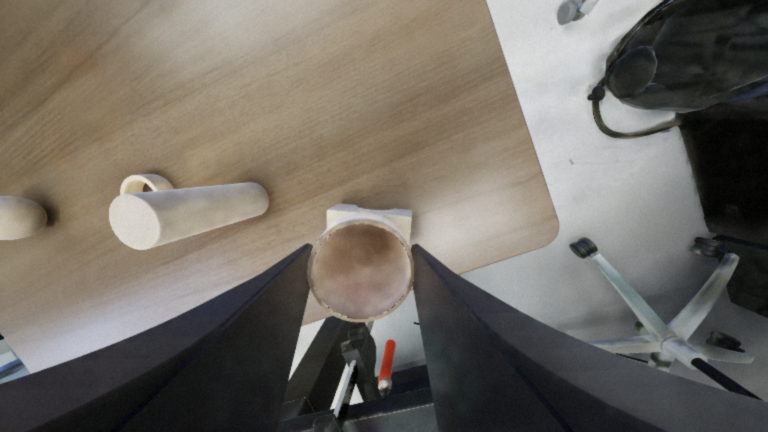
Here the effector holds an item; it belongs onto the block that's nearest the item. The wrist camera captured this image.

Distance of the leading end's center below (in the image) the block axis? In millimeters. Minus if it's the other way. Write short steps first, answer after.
Leading end at (365, 241), block at (367, 233)
Gap along the axis ≈ 9.9 mm
Pushed straight on, it lands at (368, 237)
Its miss has a component of 4.0 px toward the bottom of the picture
Scale that way ≈ 1.34 px/mm
Offset = 4.0 / 1.34 = 3.0 mm
So: 3.0
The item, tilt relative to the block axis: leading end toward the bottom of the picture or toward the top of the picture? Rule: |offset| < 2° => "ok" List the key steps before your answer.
Leading end at (365, 241)
50 mm back along its center line: (362, 266)
If it were straight, that would be at (342, 275)
The difference has a component of 8.7 px toward the top of the picture
At about 1.99 px/mm, that's 8.7 / 1.99 = 4.4 mm
Its rear end leans asin(4.4 / 50) = 5° that way, so its leading end points toward the bottom of the picture
So: Down
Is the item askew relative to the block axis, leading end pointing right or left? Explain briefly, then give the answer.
Leading end at (365, 241)
50 mm back along its center line: (362, 266)
If it were straight, that would be at (342, 275)
The difference has a component of 19.9 px right
At about 2.09 px/mm, that's 19.9 / 2.09 = 9.5 mm
Its rear end leans asin(9.5 / 50) = 11° that way, so its leading end points left
So: Left
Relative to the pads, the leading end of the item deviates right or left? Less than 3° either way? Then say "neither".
neither
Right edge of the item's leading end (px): (395, 241)
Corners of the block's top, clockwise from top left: (326, 209), (412, 217), (408, 257), (325, 248)
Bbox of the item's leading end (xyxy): [334, 211, 395, 270]
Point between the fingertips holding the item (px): (360, 248)
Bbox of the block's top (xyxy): [325, 209, 412, 257]
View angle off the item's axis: 13°
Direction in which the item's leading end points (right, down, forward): [-0.05, -0.12, 0.99]
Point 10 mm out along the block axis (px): (364, 237)
